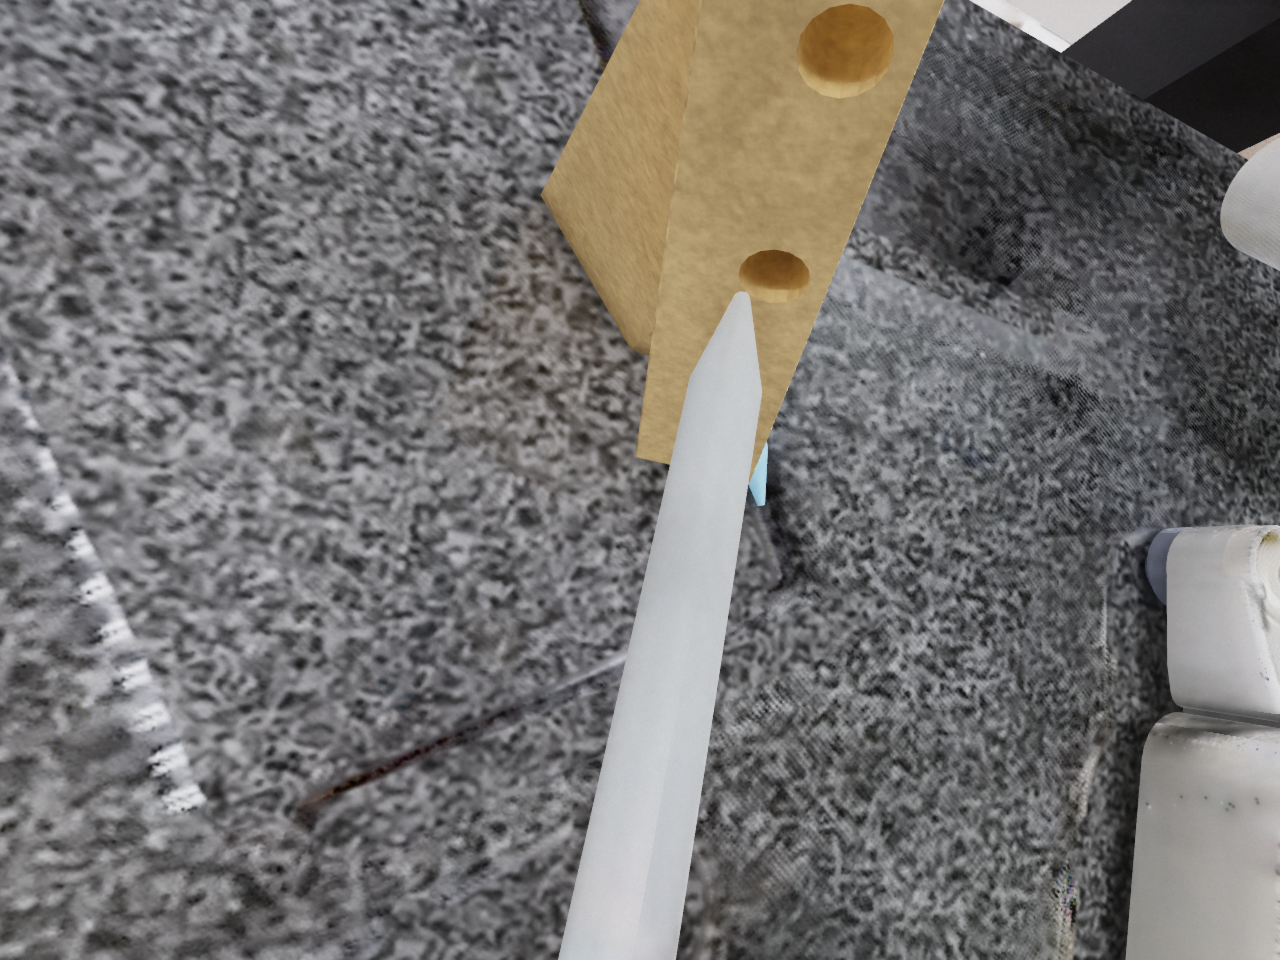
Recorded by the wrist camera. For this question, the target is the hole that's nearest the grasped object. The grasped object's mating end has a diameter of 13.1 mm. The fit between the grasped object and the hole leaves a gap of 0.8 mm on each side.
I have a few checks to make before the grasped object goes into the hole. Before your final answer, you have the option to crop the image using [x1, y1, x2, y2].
[590, 50, 1010, 470]
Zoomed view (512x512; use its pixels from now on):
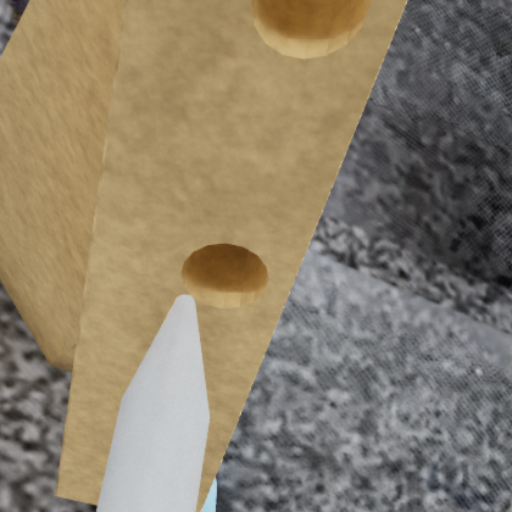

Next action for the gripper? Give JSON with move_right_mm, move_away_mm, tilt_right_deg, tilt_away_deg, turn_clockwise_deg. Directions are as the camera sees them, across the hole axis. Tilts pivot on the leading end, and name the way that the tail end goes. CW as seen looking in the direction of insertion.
{"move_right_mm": 5.5, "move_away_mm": 9.0, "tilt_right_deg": 0, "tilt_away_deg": -1, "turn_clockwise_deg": 0}
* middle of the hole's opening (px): (224, 277)
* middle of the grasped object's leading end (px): (185, 301)
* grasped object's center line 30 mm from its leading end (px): (155, 458)
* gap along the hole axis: 15.9 mm
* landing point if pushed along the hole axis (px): (199, 231)
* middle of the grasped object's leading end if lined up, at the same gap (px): (212, 345)
